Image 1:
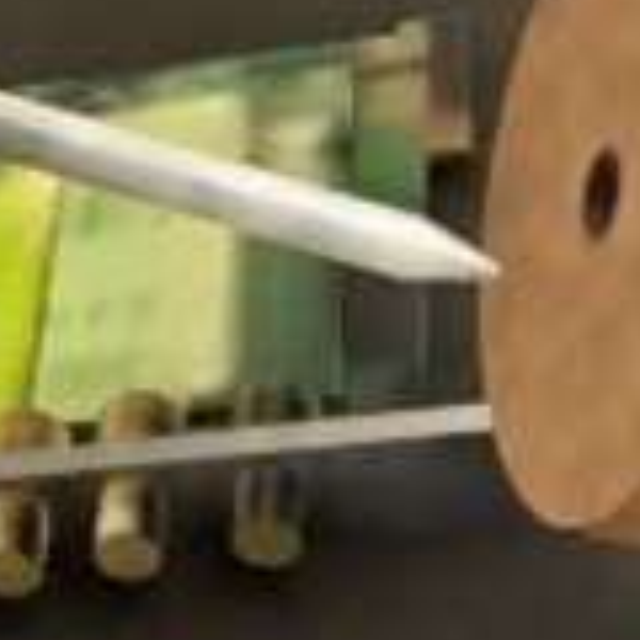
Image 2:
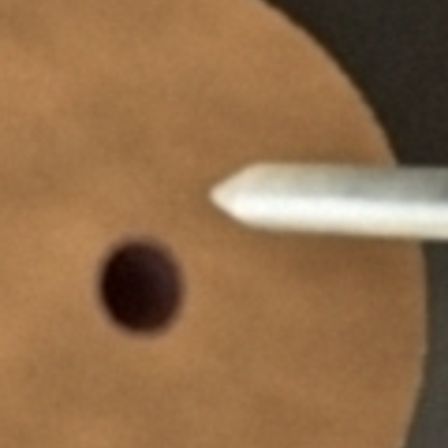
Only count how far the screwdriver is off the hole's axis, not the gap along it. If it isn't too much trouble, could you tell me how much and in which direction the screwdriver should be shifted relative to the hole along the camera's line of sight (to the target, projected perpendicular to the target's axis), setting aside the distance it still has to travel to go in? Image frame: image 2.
3.8 mm toward the camera

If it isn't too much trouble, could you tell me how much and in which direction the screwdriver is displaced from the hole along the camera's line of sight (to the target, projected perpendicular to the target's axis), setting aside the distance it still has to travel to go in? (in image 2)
3.8 mm away from the camera

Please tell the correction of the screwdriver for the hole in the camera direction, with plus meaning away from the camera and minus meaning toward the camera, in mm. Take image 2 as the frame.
-3.8 mm

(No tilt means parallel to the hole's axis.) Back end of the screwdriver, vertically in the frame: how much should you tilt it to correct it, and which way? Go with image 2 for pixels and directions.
8°, up

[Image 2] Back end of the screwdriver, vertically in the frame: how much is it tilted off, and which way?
8°, down

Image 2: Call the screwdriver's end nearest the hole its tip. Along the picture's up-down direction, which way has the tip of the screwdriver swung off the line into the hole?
Upward

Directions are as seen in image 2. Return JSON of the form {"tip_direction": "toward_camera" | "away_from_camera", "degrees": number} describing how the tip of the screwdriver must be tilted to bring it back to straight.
{"tip_direction": "toward_camera", "degrees": 3}

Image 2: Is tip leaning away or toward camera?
away

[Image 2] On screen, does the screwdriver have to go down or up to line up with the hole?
Down
